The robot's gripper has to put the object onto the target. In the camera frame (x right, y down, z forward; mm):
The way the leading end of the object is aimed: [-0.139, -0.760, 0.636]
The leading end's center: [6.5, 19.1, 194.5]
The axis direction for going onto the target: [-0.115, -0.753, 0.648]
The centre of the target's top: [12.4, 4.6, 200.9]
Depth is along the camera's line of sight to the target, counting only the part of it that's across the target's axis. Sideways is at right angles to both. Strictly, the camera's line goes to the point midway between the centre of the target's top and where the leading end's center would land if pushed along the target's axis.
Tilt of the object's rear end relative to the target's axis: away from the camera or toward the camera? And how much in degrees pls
away, 1 degree

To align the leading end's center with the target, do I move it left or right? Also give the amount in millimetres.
right, 8 mm

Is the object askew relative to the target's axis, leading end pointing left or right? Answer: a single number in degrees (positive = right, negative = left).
-1

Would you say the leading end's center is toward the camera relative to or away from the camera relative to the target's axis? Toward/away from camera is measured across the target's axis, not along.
away
